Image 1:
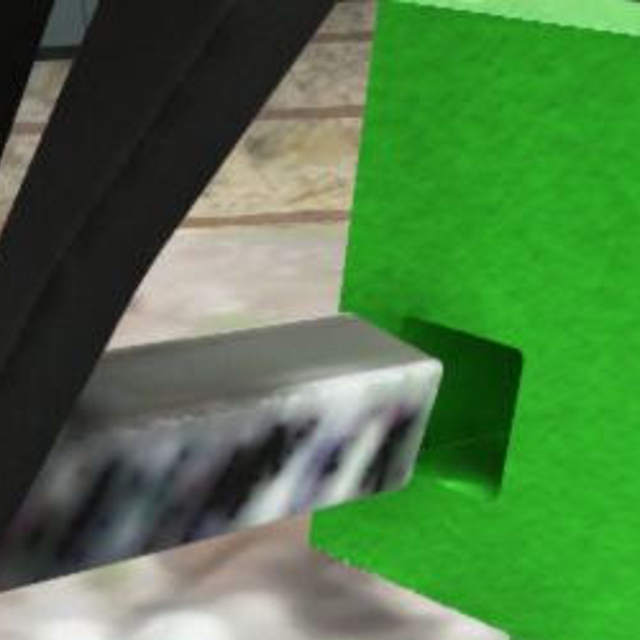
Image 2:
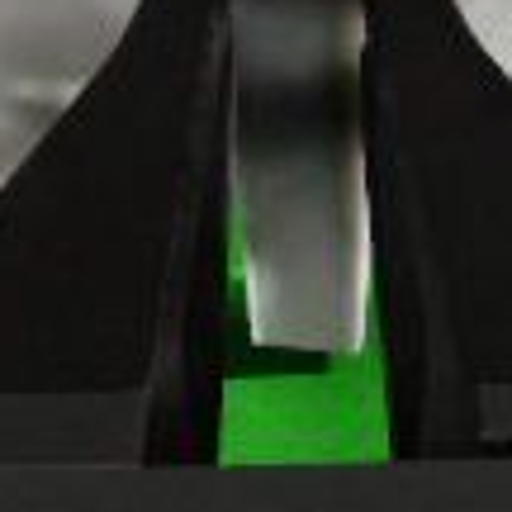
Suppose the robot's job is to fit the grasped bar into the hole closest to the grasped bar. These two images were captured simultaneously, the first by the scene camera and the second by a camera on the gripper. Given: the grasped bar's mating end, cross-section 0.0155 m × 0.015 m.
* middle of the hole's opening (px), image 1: (450, 409)
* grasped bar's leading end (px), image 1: (382, 398)
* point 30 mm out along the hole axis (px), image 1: (257, 449)
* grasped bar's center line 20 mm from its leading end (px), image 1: (254, 426)
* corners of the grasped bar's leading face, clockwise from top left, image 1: (351, 307), (451, 362), (413, 490), (319, 431)
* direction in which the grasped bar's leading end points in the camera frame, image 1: [0.74, -0.22, 0.63]
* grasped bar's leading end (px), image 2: (312, 302)
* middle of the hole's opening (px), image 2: (271, 319)
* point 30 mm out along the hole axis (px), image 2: (263, 206)
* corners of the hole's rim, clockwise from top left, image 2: (210, 268), (327, 262), (335, 373), (212, 380)
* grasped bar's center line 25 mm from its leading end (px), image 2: (309, 204)
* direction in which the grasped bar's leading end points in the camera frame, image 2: [0.01, 0.62, 0.79]
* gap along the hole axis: 4.7 mm
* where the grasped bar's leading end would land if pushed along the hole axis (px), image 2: (312, 319)
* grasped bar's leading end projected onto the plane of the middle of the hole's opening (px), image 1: (410, 393)

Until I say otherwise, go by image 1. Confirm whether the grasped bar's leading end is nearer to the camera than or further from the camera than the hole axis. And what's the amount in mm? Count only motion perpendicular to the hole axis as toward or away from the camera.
5.2 mm further

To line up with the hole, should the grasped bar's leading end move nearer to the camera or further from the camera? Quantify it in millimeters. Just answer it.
5.2 mm nearer

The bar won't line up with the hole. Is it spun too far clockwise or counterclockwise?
It's spun 9° too far clockwise.

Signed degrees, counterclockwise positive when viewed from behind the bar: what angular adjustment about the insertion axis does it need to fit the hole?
+9

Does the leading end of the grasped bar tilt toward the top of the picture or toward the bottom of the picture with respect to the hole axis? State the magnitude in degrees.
1° up

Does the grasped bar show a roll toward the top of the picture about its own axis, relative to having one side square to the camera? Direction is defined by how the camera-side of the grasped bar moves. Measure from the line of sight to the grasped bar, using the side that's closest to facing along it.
no

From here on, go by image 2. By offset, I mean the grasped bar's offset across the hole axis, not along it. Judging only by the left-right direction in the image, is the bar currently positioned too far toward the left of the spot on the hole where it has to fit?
No
